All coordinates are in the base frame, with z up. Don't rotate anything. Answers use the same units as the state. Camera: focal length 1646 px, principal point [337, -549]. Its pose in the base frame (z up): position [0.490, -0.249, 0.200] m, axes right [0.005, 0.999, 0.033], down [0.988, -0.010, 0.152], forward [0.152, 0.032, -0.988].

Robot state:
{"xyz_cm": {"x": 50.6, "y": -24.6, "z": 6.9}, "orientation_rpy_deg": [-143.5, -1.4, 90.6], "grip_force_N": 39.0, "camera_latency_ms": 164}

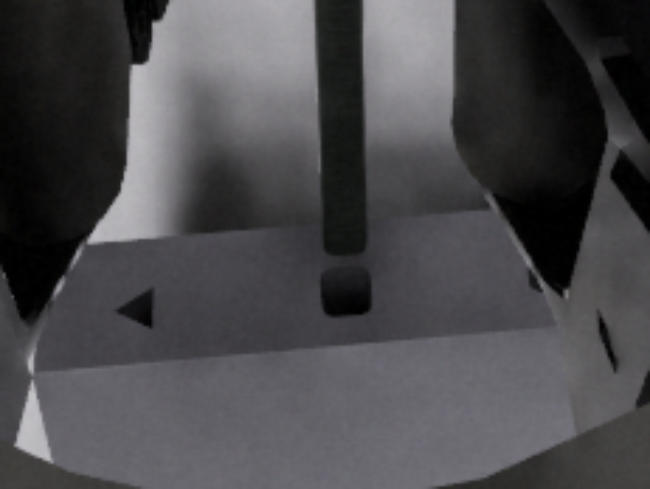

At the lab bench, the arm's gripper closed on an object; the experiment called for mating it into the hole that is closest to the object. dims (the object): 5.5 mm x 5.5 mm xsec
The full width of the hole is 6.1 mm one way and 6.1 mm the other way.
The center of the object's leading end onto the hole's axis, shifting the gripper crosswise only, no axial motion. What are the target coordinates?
{"x": 50.9, "y": -24.6, "z": 7.5}
